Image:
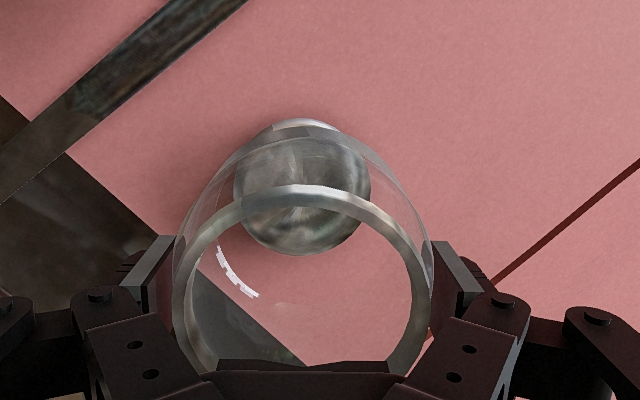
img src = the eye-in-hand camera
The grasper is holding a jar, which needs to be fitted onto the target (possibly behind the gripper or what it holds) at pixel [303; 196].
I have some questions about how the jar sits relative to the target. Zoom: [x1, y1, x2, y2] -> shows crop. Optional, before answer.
[170, 70, 430, 330]
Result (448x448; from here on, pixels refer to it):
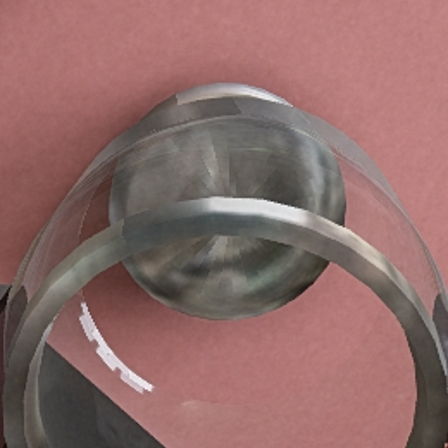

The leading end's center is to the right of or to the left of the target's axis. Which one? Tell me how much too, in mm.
2.1 mm left

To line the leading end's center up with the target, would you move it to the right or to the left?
Right

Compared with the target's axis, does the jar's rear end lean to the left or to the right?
Left

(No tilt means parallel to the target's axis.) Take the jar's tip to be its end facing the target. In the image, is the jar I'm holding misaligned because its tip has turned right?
Yes

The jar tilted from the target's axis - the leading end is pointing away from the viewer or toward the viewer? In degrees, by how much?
2 degrees away

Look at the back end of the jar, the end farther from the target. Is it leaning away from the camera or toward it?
Toward it

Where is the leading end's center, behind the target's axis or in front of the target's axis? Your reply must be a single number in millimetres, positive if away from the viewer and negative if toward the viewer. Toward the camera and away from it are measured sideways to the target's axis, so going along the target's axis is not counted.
-8.1
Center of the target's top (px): [230, 217]
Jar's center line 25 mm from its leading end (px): [232, 315]
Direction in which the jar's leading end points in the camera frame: [-0.01, -0.32, 0.95]
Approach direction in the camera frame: [-0.12, -0.32, 0.94]
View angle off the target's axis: 19 degrees
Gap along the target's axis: 57.5 mm
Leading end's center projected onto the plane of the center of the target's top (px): [216, 193]
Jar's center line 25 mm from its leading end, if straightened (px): [246, 315]
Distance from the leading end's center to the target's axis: 8.4 mm
